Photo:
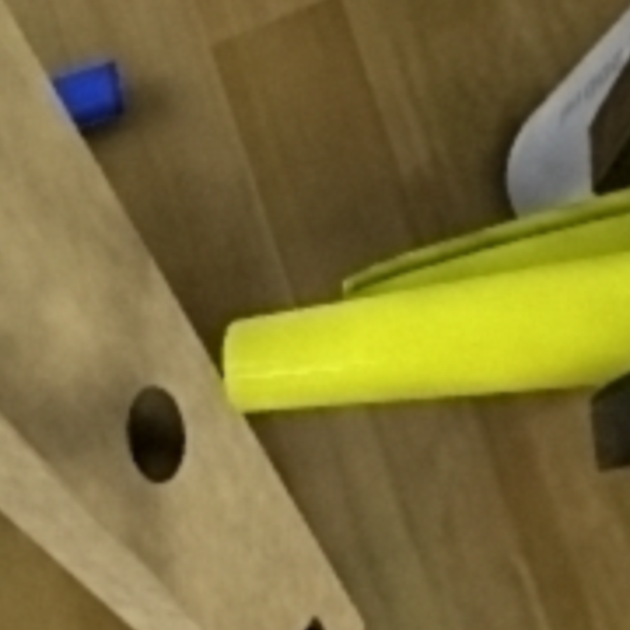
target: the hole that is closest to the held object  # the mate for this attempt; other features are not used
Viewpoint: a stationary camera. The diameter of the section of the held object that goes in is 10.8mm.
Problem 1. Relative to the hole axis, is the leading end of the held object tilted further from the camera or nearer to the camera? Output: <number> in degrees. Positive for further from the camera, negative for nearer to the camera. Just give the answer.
-10

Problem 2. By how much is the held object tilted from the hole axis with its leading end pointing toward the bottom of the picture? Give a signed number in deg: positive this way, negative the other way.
-3

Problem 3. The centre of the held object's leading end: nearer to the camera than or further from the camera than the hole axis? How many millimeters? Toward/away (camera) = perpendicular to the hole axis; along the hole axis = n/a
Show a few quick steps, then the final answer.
Leading end at [236, 367], hole at [158, 434]
Gap along the axis ≈ 15.0 mm
Pushed straight in, it lands at [139, 386]
Its miss has a component of 11.9 px nearer to the camera
Scale that way ≈ 4.22 px/mm
Offset = 11.9 / 4.22 = 2.8 mm
Answer: Nearer, 2.8 mm

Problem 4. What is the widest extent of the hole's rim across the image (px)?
98 px

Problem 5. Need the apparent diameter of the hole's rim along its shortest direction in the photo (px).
57 px

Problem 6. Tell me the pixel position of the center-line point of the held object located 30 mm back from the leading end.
[549, 325]
